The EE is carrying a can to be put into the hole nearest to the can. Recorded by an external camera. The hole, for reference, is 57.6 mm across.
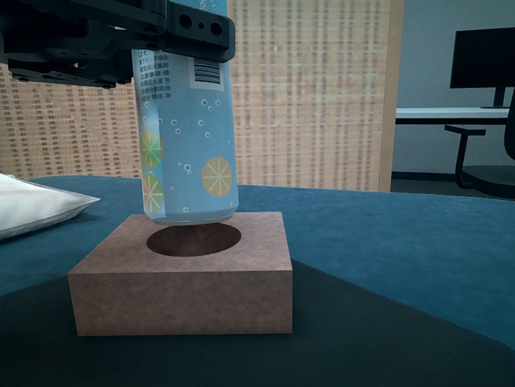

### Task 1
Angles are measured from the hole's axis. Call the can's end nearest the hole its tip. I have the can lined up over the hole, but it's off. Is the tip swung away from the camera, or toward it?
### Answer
Toward the camera.
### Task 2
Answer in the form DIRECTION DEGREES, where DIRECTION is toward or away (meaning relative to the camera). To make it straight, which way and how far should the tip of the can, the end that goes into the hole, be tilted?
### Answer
away 10.2
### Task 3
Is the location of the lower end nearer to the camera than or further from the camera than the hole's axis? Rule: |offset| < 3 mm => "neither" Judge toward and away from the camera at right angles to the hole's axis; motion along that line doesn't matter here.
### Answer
neither
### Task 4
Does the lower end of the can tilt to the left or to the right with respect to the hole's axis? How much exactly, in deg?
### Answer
left, 0.7 degrees
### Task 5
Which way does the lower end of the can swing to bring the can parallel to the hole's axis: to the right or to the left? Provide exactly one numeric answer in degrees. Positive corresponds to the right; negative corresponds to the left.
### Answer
0.7
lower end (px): [193, 219]
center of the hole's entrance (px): [194, 237]
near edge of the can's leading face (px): [193, 225]
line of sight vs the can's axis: 81.8 degrees
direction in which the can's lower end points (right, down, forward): [0.04, 1.00, 0.08]
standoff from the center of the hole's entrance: 12 mm
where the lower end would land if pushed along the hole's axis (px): [194, 237]
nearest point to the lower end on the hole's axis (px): [193, 219]
